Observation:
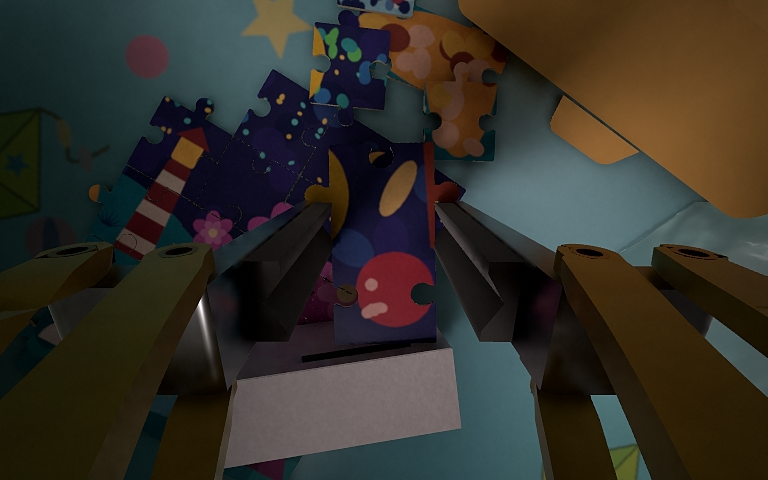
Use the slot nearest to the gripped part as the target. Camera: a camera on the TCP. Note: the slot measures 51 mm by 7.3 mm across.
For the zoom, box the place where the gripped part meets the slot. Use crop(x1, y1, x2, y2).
crop(240, 100, 620, 480)
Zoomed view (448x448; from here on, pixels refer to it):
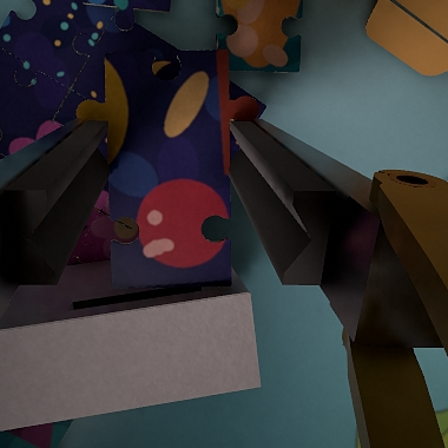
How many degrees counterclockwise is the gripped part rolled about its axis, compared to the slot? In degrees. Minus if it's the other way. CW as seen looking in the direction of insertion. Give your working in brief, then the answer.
Across its leading end, its midline runs from (112, 287) to (231, 285)
Matched to the slot, that would run from (111, 289) to (230, 283)
So it's rolled about 4° clockwise
Answer: -4
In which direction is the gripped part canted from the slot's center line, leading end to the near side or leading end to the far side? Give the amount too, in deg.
0°
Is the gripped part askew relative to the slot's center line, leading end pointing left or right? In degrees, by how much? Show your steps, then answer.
Leading end at (171, 286)
50 mm back along its center line: (168, 155)
If it were straight, that would be at (155, 156)
The difference has a component of 13.5 px right
At about 2.66 px/mm, that's 13.5 / 2.66 = 5.1 mm
Its rear end leans asin(5.1 / 50) = 6° that way, so its leading end points left
Answer: left, 6°
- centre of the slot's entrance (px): (137, 296)
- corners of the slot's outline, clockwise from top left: (72, 302), (200, 282), (204, 290), (68, 310)
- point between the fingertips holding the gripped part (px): (169, 146)
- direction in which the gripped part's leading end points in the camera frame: [0.02, 1.00, 0.04]
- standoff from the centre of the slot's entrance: 2.3 mm
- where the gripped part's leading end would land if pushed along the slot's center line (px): (172, 292)
